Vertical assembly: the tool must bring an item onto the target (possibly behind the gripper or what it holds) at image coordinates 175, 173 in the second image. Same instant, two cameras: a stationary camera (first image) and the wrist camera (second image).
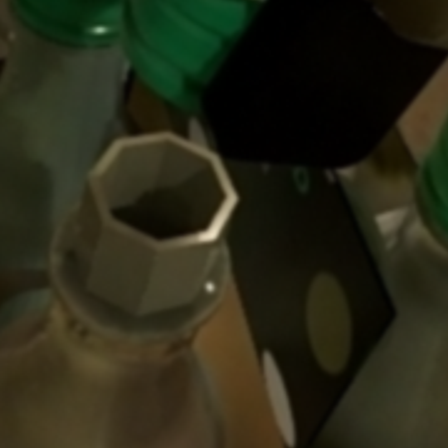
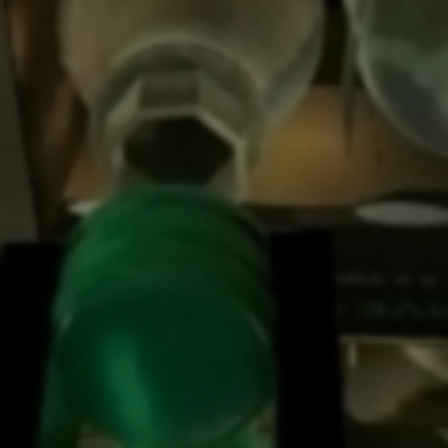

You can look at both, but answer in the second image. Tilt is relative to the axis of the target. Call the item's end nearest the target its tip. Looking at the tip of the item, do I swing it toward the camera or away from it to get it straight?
Away
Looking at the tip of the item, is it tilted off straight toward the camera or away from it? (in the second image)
Toward
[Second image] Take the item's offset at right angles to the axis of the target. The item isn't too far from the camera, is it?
Yes, it is.
